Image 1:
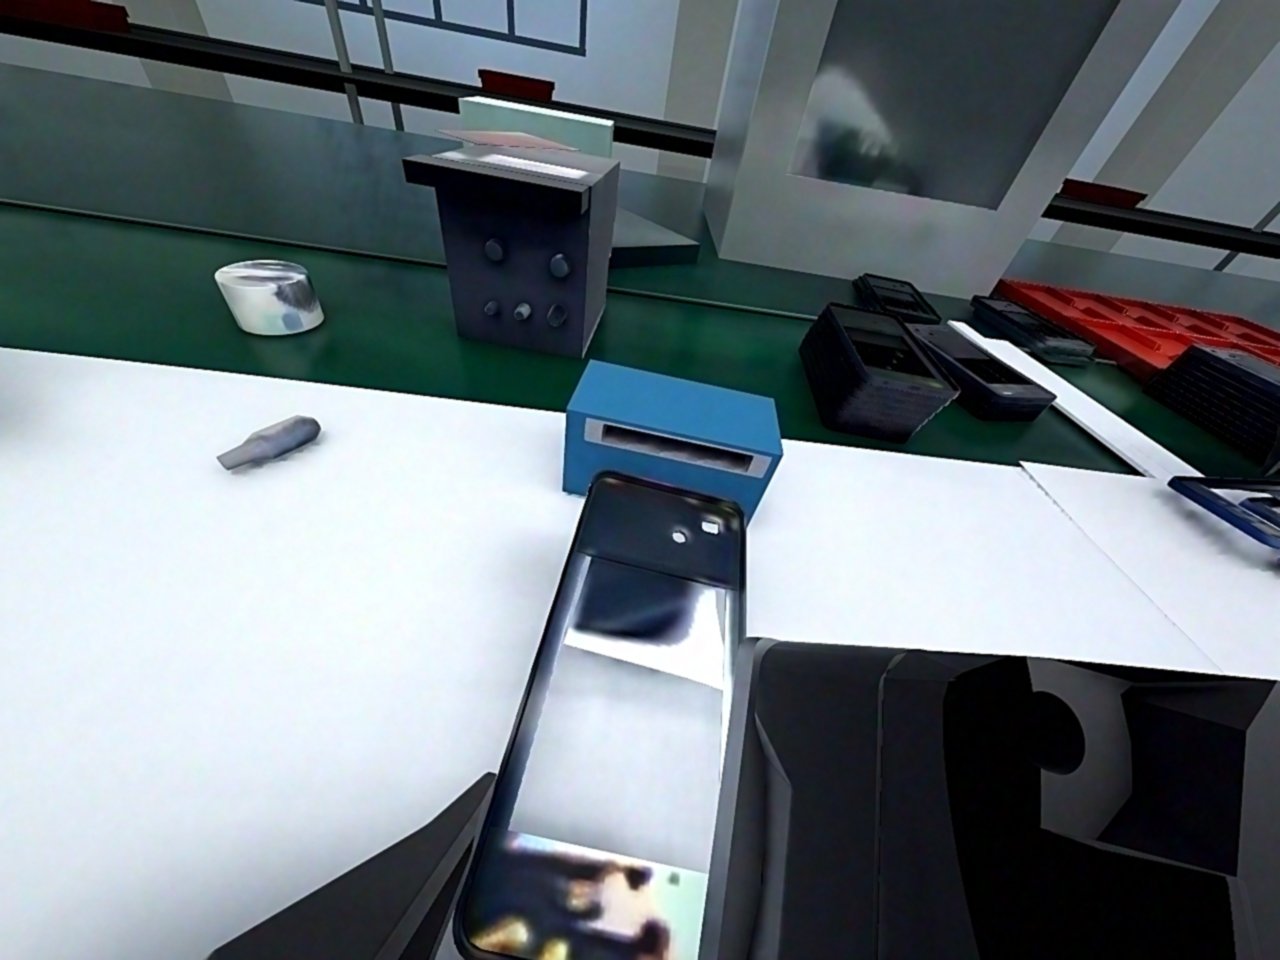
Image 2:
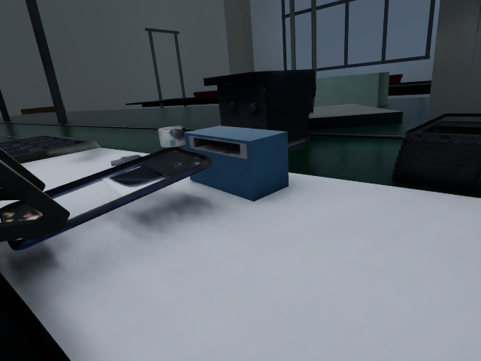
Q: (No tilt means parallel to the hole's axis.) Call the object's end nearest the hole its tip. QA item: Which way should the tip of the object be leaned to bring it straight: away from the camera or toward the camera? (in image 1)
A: The tip should be leaned 6° away from the camera.
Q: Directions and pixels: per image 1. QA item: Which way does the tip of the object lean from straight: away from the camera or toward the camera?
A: The tip leans 6° toward the camera.
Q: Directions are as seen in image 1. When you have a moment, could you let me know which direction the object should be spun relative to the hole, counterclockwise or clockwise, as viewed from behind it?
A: Counterclockwise
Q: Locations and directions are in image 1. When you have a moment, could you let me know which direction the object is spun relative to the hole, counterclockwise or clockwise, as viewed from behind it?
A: Clockwise
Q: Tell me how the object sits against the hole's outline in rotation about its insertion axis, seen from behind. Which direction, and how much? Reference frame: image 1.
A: Clockwise, 3 degrees
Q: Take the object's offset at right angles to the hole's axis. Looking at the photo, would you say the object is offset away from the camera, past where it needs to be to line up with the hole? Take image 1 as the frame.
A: Yes
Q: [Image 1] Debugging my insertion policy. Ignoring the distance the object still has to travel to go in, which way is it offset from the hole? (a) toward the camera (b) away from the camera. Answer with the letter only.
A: b
